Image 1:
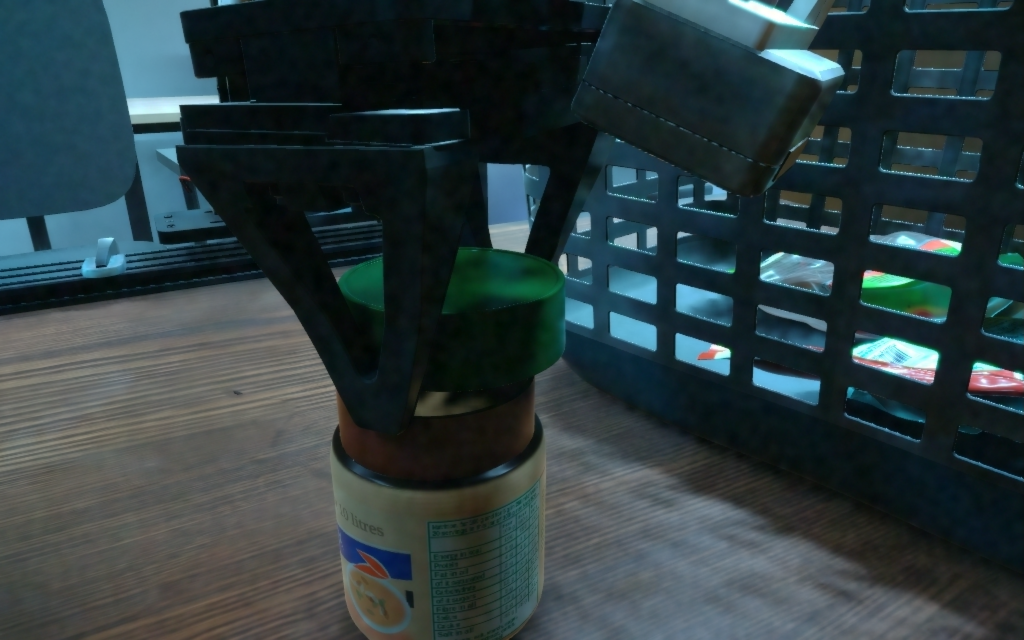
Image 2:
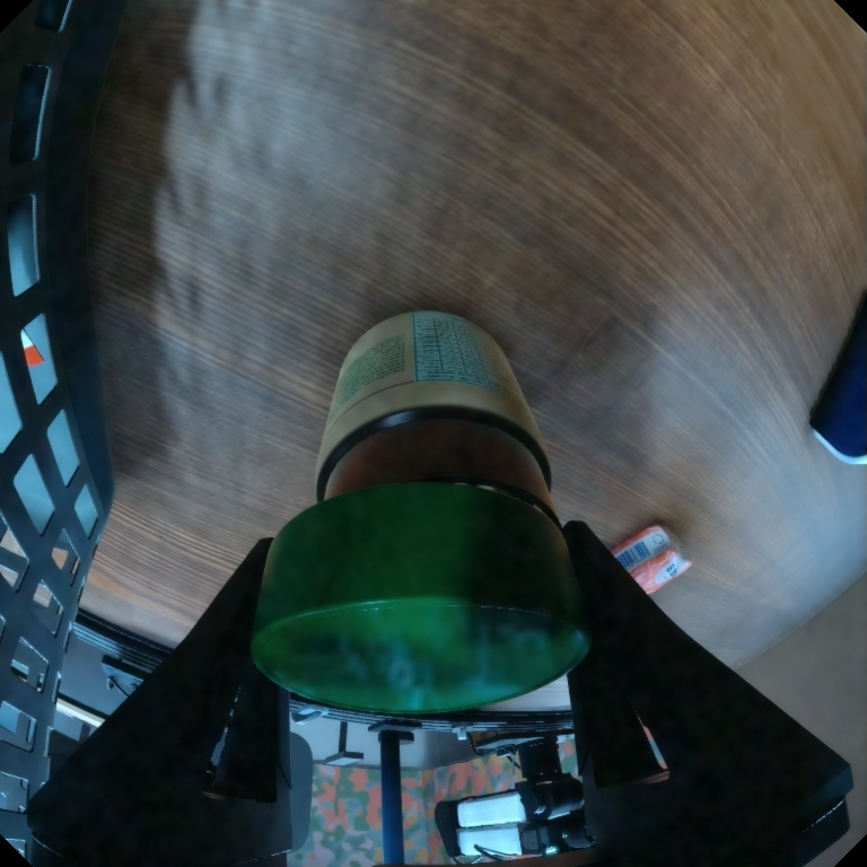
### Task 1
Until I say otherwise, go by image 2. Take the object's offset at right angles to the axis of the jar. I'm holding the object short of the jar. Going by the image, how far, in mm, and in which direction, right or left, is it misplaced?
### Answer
5.4 mm, left
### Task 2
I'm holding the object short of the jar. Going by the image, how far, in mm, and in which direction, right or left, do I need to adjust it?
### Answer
5.4 mm, right
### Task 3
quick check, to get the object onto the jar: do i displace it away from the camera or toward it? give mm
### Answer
away from the camera, 3.4 mm
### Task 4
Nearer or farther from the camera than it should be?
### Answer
nearer
